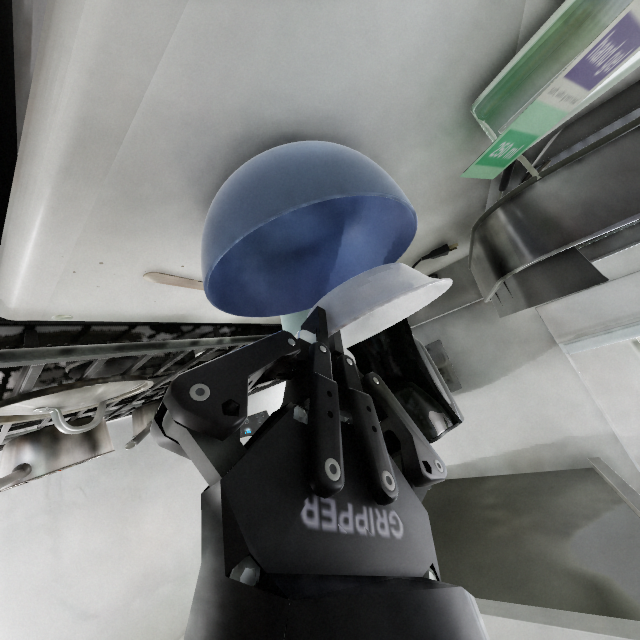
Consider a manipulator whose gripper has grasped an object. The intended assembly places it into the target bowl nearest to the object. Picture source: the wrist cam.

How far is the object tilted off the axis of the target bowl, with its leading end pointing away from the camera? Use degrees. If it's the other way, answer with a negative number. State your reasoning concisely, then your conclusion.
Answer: If it were straight, the object would be seen about 74° from end-on
It's seen about 74° from end-on
Its back end leans 74 - 74 = 0°
Answer: 0
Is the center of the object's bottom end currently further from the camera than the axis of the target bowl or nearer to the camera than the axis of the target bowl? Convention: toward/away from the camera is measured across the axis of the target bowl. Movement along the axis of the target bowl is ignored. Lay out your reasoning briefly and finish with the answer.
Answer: Leading end at (355, 295), target bowl at (315, 275)
Gap along the axis ≈ 22.5 mm
Pushed straight in, it lands at (345, 273)
Its miss has a component of 9.7 px further from the camera
Scale that way ≈ 0.45 px/mm
Offset = 9.7 / 0.45 = 21.6 mm
Answer: further
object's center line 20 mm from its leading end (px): (365, 314)
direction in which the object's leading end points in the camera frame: [-0.43, -0.87, 0.25]
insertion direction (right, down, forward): [-0.34, -0.91, 0.23]
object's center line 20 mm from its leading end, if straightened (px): (363, 315)
